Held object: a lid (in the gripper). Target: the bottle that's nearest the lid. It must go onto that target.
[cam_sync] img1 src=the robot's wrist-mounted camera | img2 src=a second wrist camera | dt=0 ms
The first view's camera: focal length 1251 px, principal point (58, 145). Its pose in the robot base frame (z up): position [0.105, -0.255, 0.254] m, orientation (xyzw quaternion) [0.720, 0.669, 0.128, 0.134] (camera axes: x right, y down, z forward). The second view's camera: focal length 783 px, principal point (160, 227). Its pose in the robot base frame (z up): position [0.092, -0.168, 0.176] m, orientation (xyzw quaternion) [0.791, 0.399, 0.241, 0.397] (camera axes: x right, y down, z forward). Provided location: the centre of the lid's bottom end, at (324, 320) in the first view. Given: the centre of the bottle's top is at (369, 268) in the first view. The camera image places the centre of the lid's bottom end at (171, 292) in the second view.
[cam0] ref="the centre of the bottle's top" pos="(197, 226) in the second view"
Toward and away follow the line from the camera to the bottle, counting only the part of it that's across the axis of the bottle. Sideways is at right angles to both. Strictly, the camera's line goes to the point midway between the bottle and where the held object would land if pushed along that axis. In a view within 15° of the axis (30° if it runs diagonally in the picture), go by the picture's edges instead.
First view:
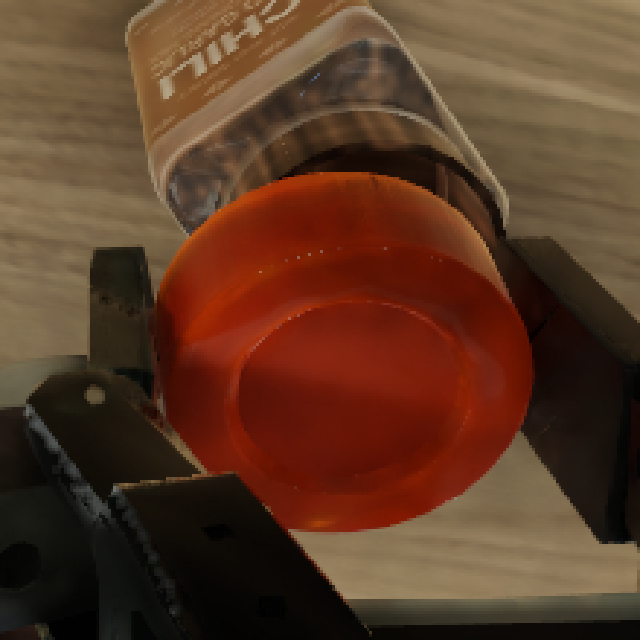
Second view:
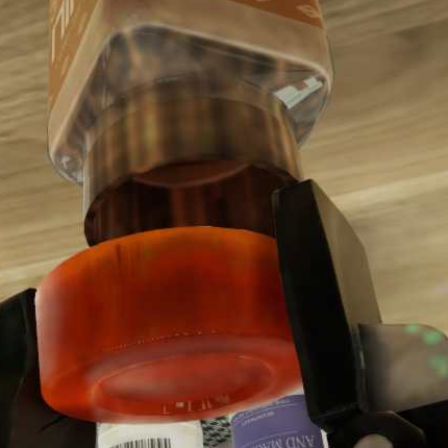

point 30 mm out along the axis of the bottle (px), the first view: (432, 390)
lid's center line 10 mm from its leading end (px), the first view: (338, 368)
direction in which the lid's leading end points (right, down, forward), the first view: [0.01, -0.46, 0.89]
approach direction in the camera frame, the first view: [0.00, -0.36, 0.93]
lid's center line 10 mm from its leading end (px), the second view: (178, 349)
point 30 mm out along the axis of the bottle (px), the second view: (216, 400)
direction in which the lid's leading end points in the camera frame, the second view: [-0.10, -0.87, 0.48]
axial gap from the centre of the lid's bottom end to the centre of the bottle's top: 8.3 mm
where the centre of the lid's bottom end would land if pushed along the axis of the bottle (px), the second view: (167, 250)
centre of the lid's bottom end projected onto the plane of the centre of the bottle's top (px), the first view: (311, 290)

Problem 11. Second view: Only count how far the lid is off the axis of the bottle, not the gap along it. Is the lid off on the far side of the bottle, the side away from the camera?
Yes

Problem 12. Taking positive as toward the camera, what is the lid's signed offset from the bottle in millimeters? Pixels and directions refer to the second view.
-6.2 mm

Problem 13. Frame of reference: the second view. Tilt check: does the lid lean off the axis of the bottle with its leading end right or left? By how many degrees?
2° left

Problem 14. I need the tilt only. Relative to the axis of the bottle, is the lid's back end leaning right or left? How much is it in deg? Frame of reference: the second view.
2° right

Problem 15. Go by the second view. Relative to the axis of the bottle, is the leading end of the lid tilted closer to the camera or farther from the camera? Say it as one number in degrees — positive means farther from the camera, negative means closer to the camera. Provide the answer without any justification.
-6

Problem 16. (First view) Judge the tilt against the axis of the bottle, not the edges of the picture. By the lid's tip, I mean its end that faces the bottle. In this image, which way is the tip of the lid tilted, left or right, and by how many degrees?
Right, 4 degrees

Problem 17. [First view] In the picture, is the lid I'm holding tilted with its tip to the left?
No
